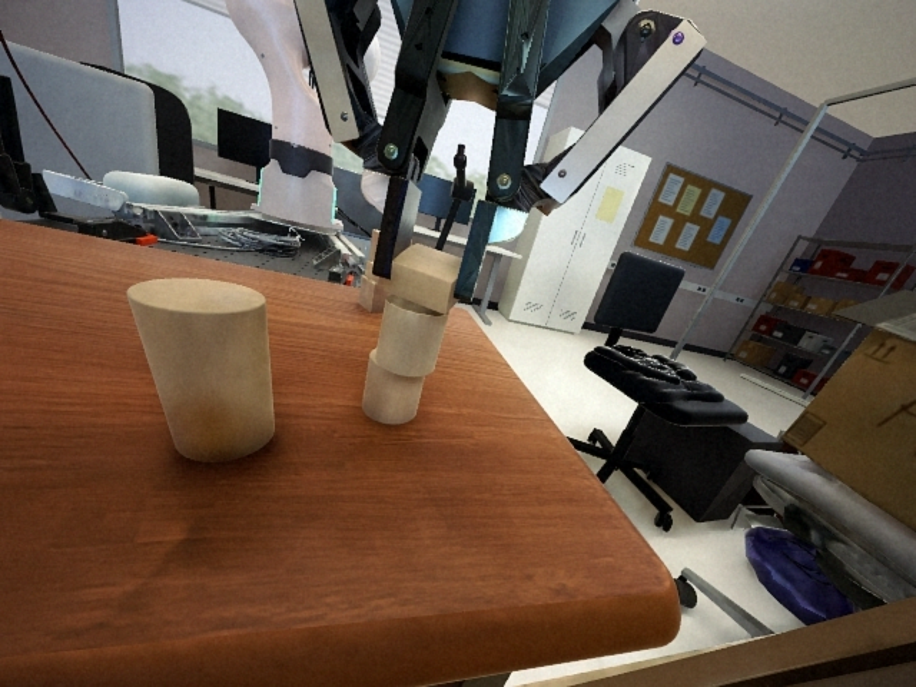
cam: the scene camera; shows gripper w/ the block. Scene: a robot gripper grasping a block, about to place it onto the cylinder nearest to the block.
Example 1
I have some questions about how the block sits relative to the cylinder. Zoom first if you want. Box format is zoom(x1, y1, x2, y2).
zoom(350, 220, 500, 370)
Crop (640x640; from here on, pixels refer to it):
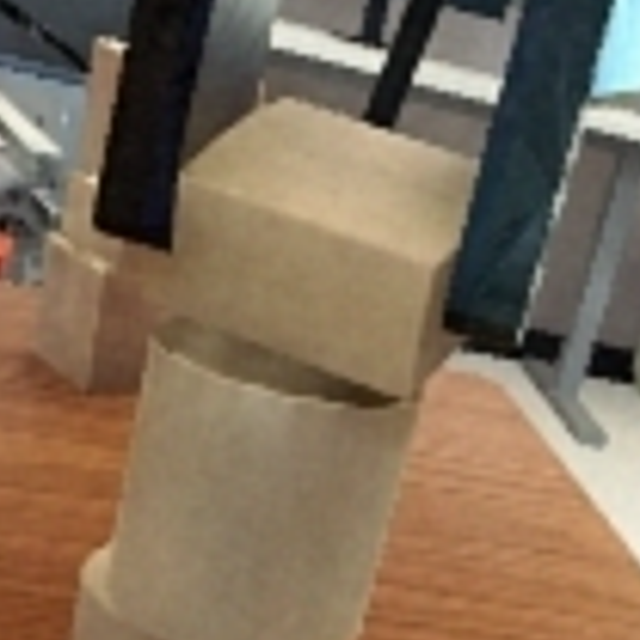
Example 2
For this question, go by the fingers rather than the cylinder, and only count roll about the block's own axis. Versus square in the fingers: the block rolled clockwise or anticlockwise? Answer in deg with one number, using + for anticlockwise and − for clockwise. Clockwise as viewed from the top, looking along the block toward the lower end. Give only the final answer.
-10
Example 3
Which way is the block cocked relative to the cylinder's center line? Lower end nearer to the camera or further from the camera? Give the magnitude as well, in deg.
further, 14°
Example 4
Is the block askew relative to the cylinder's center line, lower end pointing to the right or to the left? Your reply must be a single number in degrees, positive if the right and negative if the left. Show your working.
Lower end at [331, 301]
10 mm back along its center line: [346, 212]
If it were straight, that would be at [352, 207]
The difference has a component of 4.9 px to the left
At about 9.96 px/mm, that's 4.9 / 9.96 = 0.5 mm
Its top leans asin(0.5 / 10) = 3° that way, so its lower end points to the right
Answer: 3
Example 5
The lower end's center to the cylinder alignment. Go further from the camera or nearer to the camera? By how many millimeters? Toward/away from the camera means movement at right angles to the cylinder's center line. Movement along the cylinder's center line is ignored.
Unclear from this view: somewhere between 4.0 mm nearer and 7.0 mm further. I'd look again from closer, or from another side.
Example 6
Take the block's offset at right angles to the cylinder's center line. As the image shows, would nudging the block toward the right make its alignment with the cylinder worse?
Yes
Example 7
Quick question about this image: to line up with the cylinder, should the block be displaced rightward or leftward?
It should be displaced leftward.
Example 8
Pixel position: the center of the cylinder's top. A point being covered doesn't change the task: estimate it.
[292, 355]
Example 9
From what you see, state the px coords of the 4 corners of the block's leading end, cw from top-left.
[130, 301], [269, 216], [507, 301], [407, 405]
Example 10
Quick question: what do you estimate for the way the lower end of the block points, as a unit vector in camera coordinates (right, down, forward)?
[-0.21, 0.80, 0.56]
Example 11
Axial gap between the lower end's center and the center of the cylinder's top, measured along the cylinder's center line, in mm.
6.2 mm
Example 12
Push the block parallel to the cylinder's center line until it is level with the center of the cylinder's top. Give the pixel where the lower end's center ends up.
[318, 356]
